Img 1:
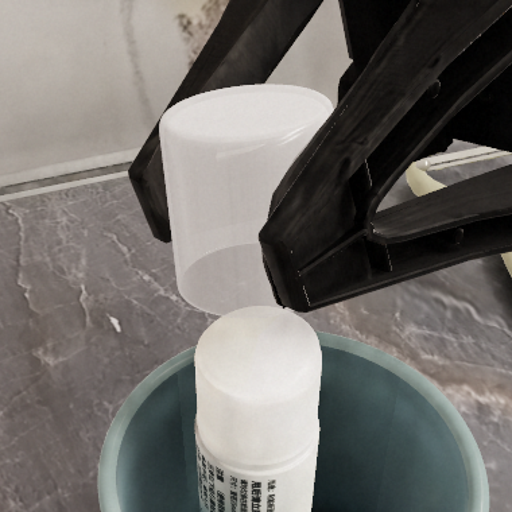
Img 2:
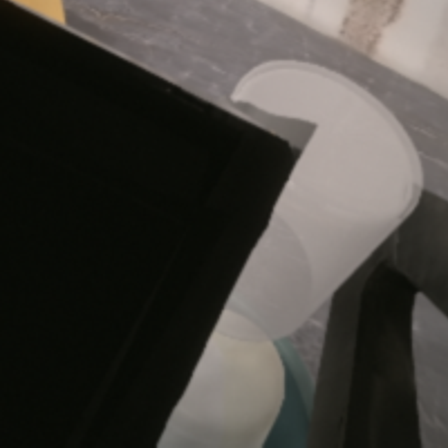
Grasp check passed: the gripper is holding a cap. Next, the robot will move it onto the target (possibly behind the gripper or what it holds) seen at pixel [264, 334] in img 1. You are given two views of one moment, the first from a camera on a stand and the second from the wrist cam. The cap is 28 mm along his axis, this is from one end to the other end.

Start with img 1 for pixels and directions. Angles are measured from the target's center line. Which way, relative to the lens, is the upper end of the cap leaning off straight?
Away from the lens
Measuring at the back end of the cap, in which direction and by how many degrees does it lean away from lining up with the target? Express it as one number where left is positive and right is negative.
+3.4°
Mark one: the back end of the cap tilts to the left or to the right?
left
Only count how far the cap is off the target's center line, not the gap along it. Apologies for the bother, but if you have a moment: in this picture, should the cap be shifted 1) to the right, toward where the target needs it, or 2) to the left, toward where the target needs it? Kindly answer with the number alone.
1
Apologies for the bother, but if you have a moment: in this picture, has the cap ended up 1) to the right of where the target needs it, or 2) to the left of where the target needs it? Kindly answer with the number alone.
2
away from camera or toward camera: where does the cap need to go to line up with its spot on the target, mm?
away from camera, 4.5 mm
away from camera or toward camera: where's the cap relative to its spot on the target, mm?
toward camera, 4.5 mm
